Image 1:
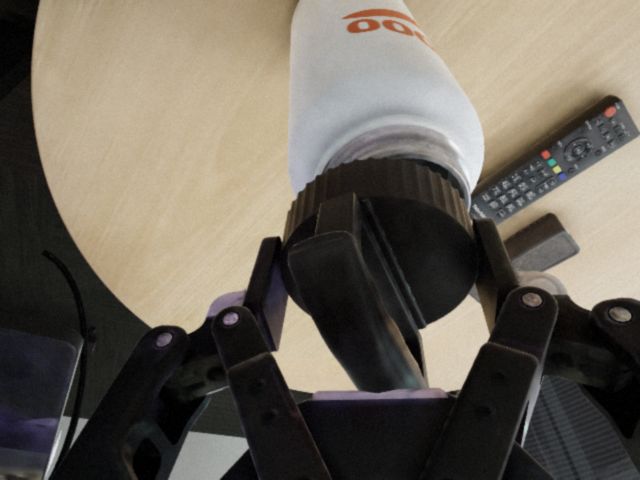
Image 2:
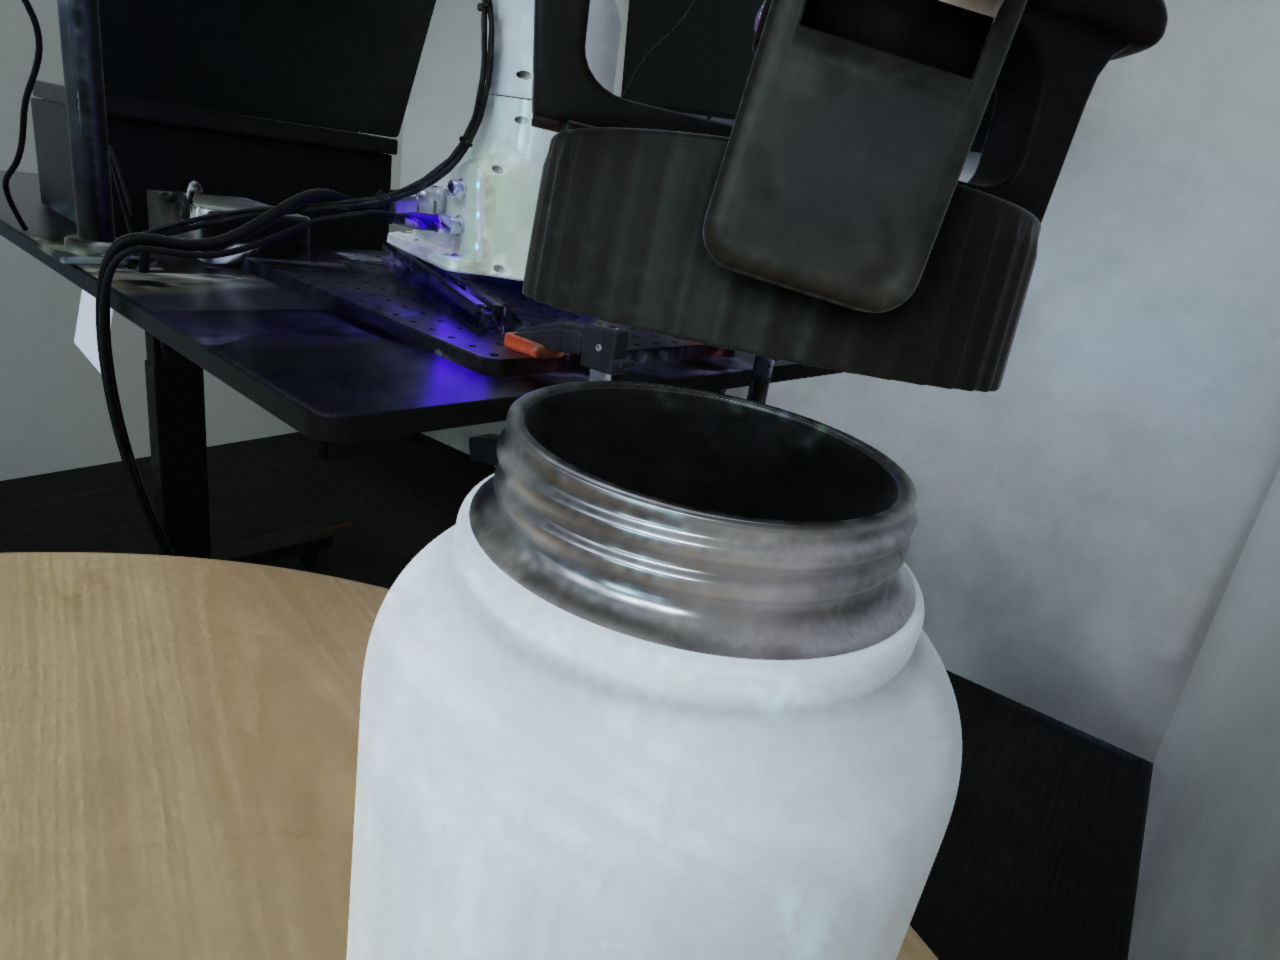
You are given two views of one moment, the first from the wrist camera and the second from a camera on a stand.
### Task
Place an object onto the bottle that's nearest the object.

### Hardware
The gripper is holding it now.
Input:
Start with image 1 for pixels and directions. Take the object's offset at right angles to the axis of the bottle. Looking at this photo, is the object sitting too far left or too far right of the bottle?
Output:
It's sitting too far left.

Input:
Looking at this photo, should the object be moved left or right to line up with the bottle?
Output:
It should be moved right.

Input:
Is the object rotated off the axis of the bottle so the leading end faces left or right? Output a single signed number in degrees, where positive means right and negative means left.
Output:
5.9

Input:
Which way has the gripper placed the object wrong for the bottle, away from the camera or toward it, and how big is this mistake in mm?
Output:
Toward the camera, 5 mm.

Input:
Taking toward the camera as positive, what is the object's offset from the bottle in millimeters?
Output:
5 mm
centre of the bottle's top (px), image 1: (398, 215)
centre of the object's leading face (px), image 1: (375, 235)
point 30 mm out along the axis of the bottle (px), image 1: (413, 268)
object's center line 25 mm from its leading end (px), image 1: (377, 284)
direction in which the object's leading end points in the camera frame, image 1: [0.06, -0.67, 0.74]
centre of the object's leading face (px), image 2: (753, 338)
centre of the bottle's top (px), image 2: (712, 437)
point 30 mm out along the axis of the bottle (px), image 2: (759, 218)
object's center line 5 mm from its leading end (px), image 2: (761, 304)
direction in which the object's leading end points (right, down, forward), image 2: [-0.18, 0.95, 0.25]
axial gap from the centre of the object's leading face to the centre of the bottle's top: 13 mm
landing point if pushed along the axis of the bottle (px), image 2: (735, 421)
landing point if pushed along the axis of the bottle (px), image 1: (371, 213)

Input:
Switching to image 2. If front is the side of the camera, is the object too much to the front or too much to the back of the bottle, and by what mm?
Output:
Too much to the back, 11 mm.

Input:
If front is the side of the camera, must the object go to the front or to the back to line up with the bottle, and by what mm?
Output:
To the front, 11 mm.
